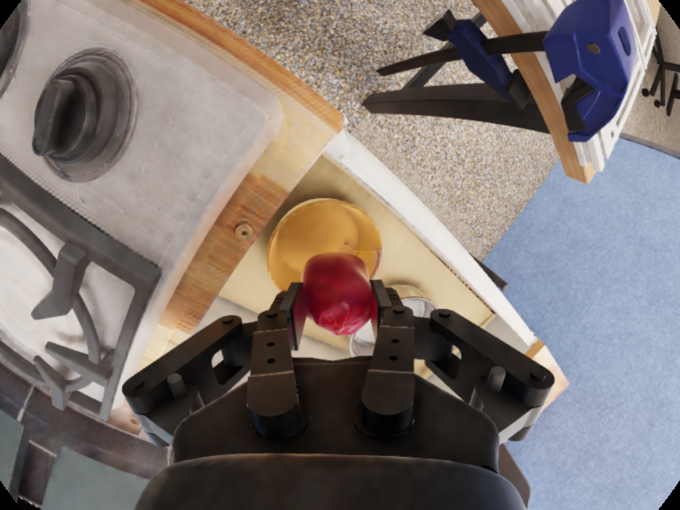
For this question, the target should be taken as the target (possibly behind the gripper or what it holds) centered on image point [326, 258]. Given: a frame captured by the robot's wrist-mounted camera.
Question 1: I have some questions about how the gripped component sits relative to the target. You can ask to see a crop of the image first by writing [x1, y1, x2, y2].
[240, 160, 440, 360]
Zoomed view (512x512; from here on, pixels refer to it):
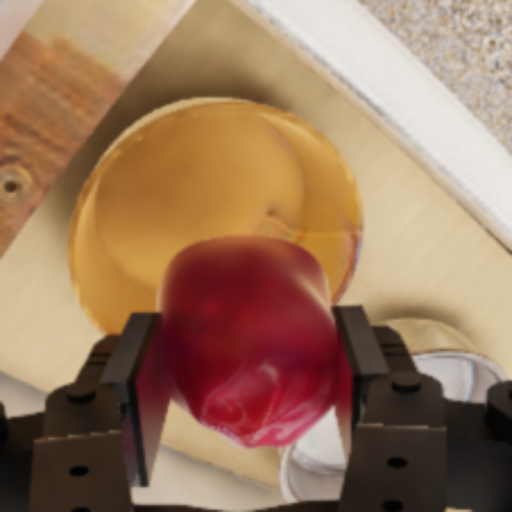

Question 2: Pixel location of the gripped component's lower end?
(241, 305)

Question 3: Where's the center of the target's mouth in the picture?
(220, 250)

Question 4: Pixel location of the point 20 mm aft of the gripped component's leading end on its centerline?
(253, 354)

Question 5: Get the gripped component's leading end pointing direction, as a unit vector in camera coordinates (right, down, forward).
[-0.15, -0.46, 0.88]

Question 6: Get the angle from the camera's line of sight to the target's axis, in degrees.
31

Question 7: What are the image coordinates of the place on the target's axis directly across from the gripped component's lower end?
(243, 301)

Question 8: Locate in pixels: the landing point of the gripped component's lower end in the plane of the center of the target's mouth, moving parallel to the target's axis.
(218, 254)

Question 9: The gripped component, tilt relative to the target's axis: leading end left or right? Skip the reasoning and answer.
right

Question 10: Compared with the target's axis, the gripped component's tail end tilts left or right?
left

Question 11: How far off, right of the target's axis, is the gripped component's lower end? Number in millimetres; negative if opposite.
-1

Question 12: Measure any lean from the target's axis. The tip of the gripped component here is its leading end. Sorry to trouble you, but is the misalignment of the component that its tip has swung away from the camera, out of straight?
Yes

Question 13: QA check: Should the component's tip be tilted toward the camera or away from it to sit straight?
The tip should be tilted 3° toward the camera.

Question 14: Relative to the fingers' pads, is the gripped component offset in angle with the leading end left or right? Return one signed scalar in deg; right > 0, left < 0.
-8
